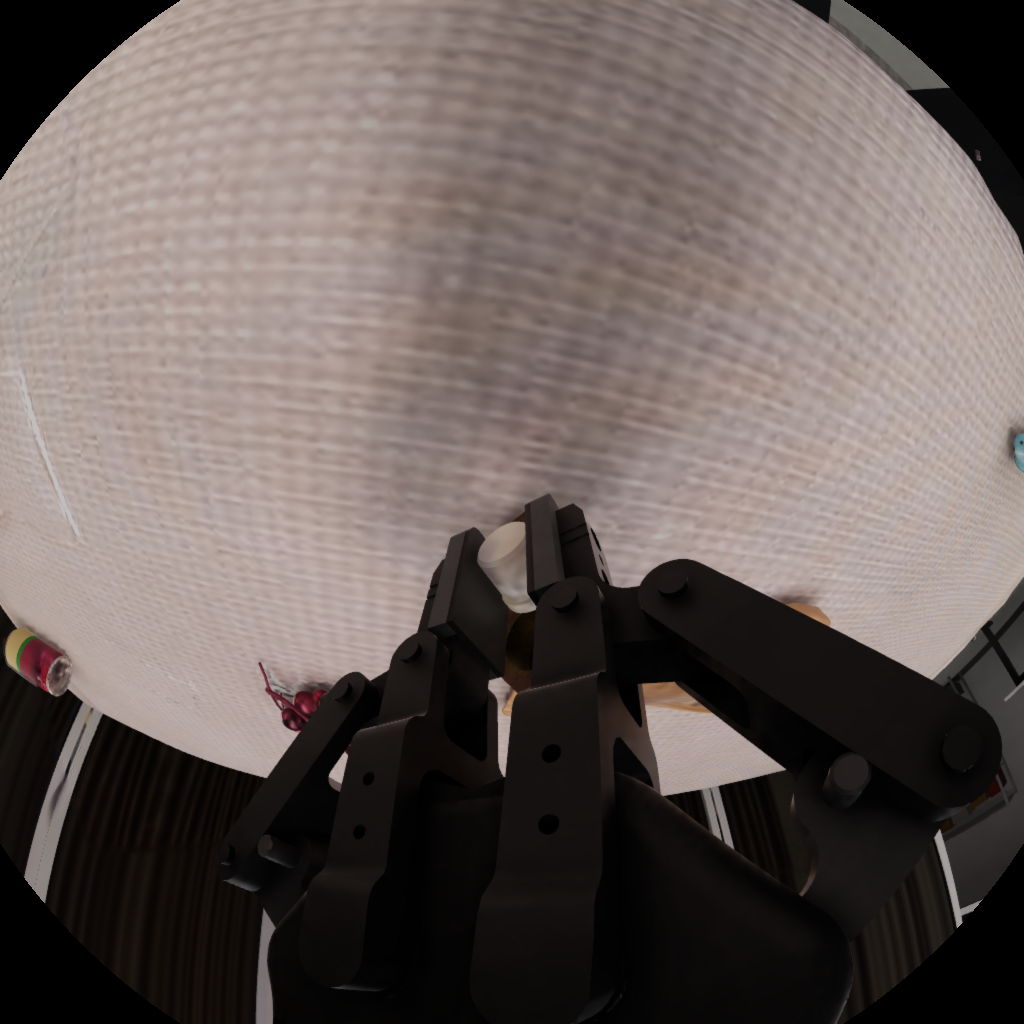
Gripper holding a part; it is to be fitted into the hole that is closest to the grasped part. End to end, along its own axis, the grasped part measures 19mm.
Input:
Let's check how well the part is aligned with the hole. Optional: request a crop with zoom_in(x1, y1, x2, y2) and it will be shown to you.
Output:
zoom_in(400, 440, 650, 690)
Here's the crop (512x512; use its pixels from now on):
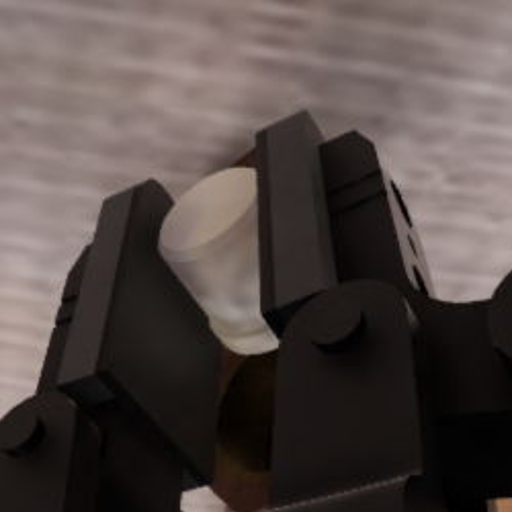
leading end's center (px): [275, 306]
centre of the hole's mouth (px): [274, 401]
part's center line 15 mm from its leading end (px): [222, 226]
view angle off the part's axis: 54°
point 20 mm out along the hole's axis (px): [178, 338]
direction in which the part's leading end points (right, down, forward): [0.48, 0.76, 0.44]
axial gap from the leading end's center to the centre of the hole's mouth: 12 mm
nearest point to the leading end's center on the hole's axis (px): [220, 366]
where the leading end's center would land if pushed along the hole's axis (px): [326, 345]
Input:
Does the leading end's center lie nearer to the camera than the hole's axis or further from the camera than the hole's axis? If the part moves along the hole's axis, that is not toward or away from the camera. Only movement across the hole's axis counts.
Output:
nearer
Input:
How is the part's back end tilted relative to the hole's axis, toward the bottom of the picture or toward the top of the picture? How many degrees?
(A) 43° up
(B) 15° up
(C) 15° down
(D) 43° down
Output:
B
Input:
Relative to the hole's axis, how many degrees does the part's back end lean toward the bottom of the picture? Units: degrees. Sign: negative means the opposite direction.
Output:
-15
